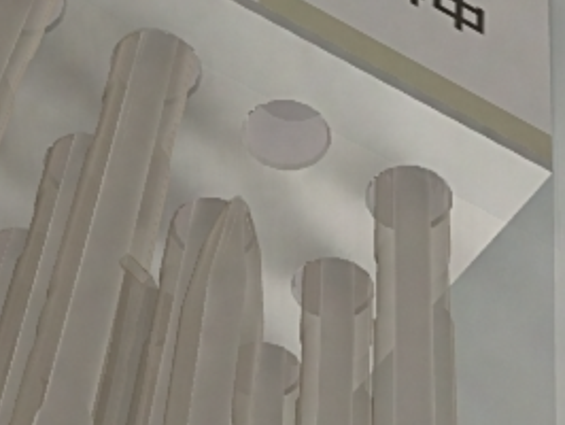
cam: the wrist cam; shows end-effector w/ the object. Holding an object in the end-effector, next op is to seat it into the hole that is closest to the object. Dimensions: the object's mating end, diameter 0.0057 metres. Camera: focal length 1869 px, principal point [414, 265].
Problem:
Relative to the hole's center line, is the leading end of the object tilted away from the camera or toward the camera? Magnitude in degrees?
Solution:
0 degrees
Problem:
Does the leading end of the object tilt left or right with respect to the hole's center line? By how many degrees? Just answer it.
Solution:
1 degree left
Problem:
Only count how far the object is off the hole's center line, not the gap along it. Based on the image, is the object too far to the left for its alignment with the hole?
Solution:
Yes
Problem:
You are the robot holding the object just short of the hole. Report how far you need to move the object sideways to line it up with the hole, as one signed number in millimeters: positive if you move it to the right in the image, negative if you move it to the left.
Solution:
+4.4 mm
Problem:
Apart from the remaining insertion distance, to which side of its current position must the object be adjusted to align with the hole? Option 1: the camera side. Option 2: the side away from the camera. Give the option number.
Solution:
1
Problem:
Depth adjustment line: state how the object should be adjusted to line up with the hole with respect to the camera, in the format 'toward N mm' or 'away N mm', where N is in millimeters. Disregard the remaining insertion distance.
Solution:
toward 3.4 mm
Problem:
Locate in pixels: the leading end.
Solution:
[238, 196]
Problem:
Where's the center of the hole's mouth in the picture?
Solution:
[285, 135]
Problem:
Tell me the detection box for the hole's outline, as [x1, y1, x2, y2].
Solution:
[245, 102, 326, 167]
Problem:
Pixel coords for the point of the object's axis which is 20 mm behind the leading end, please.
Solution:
[222, 316]
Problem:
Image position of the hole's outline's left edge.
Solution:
[244, 128]
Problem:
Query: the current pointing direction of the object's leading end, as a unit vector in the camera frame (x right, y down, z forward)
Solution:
[0.01, -0.67, 0.75]
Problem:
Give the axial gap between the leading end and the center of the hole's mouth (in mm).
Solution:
8.3
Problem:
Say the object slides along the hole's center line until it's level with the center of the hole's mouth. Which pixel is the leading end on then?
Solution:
[245, 151]
